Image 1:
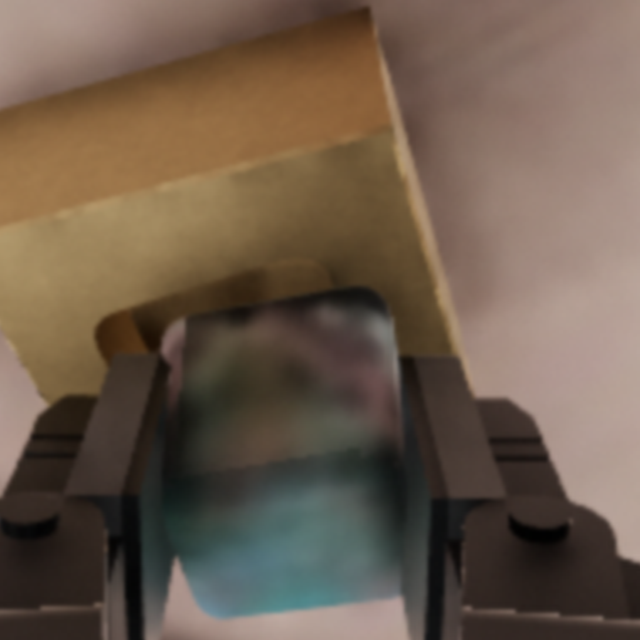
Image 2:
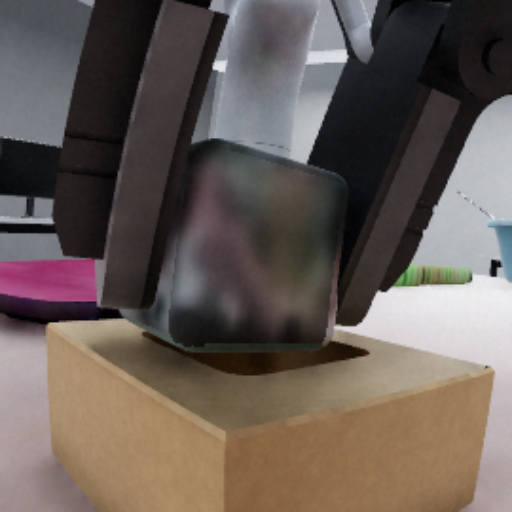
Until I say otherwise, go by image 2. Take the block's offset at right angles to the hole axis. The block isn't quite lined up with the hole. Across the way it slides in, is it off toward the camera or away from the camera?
toward
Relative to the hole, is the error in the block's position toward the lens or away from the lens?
Toward the lens
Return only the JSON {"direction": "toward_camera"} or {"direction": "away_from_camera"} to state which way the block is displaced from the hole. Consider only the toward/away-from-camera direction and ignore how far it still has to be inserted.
{"direction": "toward_camera"}
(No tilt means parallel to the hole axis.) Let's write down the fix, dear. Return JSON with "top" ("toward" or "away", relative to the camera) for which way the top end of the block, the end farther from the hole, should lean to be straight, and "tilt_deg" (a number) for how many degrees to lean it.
{"top": "toward", "tilt_deg": 3}
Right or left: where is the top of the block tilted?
right
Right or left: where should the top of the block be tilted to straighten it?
left
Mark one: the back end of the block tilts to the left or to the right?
right
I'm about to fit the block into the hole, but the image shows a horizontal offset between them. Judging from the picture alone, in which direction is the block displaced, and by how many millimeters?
Left, 5.1 mm.
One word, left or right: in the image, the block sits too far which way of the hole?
left
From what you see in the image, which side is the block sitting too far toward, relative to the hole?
The left
